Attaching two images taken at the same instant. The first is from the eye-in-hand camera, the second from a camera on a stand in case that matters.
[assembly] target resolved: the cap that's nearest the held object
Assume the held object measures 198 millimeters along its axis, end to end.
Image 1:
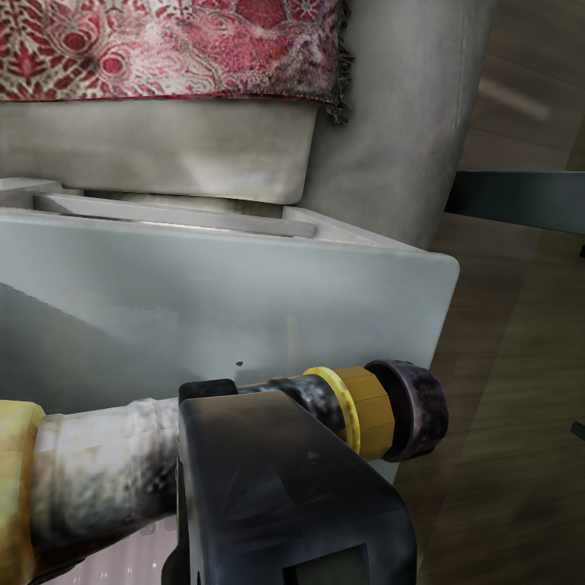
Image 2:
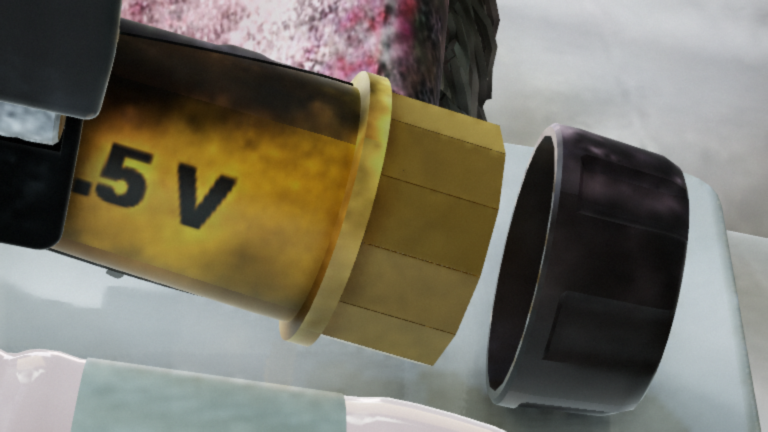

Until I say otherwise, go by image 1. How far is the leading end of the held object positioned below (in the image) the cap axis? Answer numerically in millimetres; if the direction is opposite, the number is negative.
0

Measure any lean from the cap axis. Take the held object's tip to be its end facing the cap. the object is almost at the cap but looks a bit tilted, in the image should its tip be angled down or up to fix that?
its tip should be angled down.

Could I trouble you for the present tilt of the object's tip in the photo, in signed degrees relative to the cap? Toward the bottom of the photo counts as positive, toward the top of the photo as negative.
-6°

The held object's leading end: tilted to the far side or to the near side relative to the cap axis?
far side

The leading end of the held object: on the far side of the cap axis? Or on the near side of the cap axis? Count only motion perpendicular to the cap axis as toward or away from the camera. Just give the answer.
near side
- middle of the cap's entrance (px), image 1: (380, 408)
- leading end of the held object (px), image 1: (362, 410)
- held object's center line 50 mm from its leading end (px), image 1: (274, 430)
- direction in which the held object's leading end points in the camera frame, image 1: [0.88, -0.02, 0.47]
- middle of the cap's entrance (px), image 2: (520, 262)
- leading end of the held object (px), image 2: (458, 245)
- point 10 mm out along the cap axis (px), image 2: (466, 251)
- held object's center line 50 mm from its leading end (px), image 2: (193, 167)
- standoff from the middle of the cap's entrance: 12 mm
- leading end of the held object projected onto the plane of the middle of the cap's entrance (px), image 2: (521, 259)
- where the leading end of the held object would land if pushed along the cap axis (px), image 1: (380, 409)

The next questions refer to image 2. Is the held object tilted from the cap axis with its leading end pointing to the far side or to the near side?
far side

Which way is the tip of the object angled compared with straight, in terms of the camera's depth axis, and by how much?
Away from the camera, 6°
